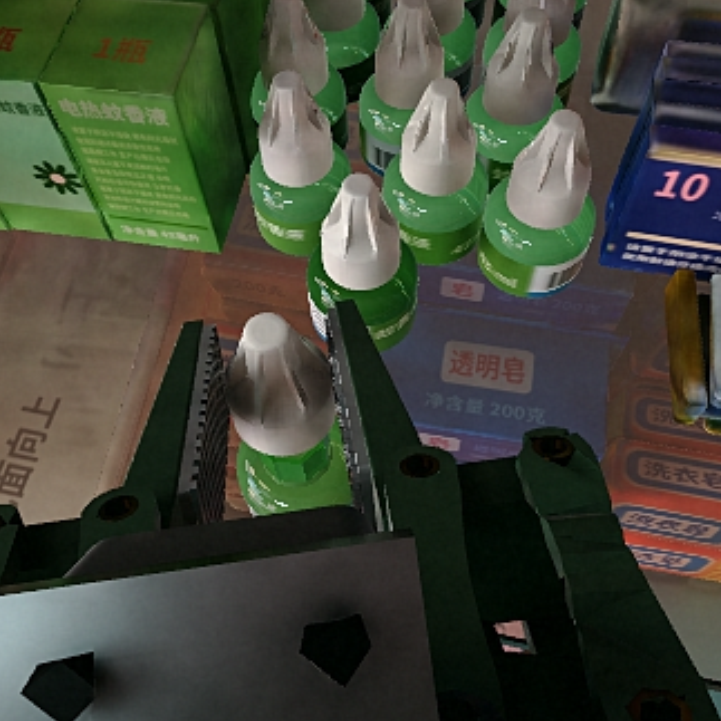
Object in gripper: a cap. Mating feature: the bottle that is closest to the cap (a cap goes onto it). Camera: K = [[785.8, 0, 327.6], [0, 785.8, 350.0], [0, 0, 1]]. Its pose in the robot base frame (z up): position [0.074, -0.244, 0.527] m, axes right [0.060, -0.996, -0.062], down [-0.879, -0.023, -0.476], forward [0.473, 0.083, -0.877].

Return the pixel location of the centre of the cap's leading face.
[284, 406]
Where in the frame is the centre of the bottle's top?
[290, 429]
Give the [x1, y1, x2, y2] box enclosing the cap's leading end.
[231, 359, 337, 456]
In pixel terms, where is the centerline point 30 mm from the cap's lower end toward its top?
[270, 351]
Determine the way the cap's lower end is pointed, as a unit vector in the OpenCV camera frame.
[0.05, 0.47, 0.88]
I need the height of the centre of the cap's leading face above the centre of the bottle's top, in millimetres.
27 mm
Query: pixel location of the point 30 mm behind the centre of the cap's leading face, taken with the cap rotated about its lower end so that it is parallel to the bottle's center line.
[269, 350]
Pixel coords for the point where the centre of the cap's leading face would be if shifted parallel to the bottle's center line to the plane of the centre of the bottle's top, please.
[294, 445]
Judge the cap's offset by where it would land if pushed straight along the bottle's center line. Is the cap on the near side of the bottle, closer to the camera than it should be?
Yes
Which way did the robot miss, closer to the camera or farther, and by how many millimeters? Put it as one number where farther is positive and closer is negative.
-5 mm
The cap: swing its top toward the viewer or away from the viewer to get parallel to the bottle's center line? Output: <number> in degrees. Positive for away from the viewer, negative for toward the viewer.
1
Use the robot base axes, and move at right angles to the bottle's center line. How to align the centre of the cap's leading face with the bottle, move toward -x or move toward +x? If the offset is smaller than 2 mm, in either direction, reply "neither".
+x
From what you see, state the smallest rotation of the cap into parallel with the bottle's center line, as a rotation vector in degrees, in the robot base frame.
[-1, 0, 0]
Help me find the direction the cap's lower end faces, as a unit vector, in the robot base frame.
[0.01, 0.01, -1.00]
